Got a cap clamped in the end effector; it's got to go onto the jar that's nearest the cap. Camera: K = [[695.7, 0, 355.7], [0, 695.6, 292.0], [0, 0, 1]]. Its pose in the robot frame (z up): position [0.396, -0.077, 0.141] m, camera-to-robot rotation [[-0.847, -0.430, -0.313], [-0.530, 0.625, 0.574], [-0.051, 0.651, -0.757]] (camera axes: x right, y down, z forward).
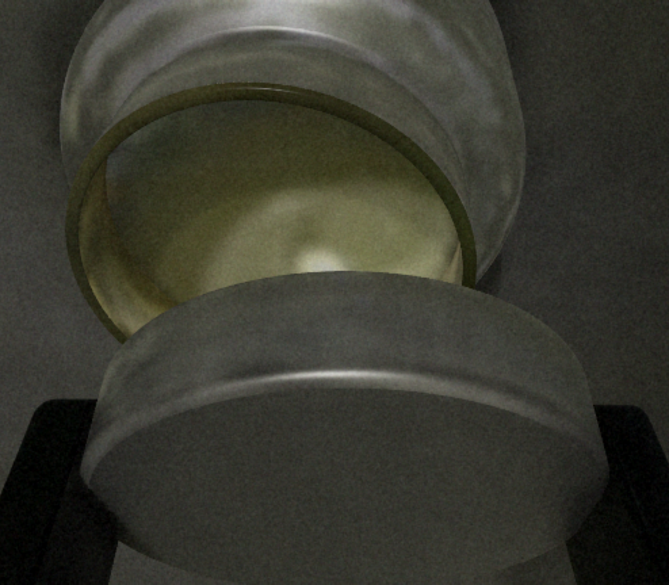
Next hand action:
Swing the cap's back end 5° left and 9° to the near side, pivoting on its leading end. Move the cap 13 mm left and 9 mm to the near side. Then guide it straight on.
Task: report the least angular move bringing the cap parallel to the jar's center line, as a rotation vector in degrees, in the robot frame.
[7, 8, 0]
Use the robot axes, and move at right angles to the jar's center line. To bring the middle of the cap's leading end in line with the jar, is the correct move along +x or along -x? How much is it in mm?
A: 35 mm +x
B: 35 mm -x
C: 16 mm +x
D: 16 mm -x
C
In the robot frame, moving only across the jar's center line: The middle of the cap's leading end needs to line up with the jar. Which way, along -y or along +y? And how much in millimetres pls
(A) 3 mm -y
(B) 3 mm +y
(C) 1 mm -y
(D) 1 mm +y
A
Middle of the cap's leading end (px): (345, 423)
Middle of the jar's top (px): (271, 279)
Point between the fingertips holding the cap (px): (345, 409)
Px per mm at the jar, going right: 6.9
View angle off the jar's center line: 41°
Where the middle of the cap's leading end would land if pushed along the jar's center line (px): (352, 336)
